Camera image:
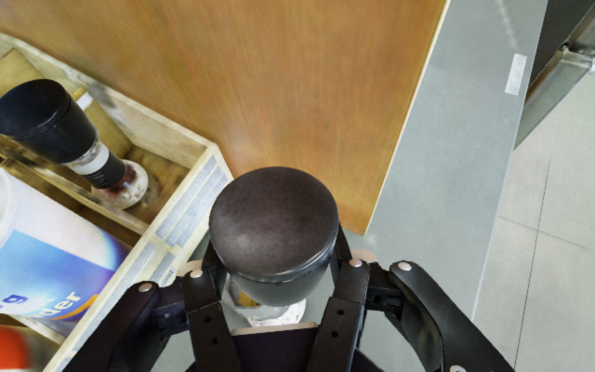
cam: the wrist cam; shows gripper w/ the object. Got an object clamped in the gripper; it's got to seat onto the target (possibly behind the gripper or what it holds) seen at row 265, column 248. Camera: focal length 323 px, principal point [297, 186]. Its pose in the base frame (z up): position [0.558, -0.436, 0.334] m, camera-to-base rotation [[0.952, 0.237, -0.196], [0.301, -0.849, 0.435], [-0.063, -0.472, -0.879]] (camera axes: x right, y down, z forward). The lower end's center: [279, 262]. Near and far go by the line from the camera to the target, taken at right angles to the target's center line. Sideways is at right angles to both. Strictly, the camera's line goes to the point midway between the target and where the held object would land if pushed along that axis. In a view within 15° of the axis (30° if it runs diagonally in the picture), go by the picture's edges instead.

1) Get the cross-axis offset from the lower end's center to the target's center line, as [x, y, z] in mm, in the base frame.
[-18.5, -5.6, 0.0]

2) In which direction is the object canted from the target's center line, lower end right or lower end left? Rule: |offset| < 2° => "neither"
Left

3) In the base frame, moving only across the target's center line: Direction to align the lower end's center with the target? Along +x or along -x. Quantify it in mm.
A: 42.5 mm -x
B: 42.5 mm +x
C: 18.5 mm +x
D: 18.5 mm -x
D

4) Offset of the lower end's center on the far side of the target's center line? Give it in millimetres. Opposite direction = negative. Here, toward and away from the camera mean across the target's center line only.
-10.5

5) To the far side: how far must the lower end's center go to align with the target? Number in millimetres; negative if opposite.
10.5

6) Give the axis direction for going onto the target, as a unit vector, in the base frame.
[0.00, 0.00, -1.00]

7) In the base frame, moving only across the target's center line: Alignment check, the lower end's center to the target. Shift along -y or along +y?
-y

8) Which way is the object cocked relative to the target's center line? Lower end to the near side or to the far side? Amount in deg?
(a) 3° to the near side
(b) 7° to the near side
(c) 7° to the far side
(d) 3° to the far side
b

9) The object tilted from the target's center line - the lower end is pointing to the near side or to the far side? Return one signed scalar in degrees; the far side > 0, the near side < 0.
-7

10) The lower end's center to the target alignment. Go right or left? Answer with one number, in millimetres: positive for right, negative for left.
-16.2

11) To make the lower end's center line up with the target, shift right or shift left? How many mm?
16.2 mm left

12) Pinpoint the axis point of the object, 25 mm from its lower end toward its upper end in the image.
[276, 240]

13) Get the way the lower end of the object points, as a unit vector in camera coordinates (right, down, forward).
[0.02, 0.62, 0.78]

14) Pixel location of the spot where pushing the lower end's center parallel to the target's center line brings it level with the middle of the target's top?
[281, 265]

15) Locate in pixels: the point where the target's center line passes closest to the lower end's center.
[246, 262]
